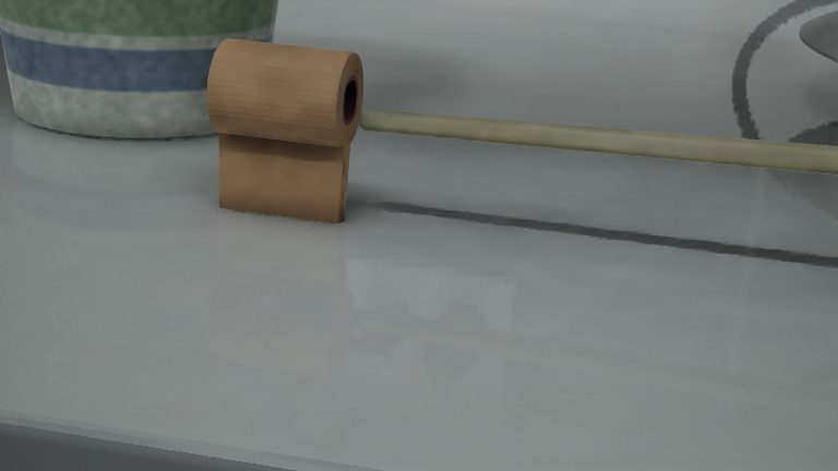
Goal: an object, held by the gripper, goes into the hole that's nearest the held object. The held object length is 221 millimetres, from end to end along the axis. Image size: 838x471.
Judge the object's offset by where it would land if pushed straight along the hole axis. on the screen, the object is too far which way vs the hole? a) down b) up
a
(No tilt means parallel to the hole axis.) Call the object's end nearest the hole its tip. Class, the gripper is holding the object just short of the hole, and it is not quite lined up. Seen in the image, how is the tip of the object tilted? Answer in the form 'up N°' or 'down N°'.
down 2°
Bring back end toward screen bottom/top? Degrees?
Toward screen bottom, 2°
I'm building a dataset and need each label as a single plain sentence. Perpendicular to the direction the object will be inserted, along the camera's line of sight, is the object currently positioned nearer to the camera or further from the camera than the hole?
It is positioned further from the camera.
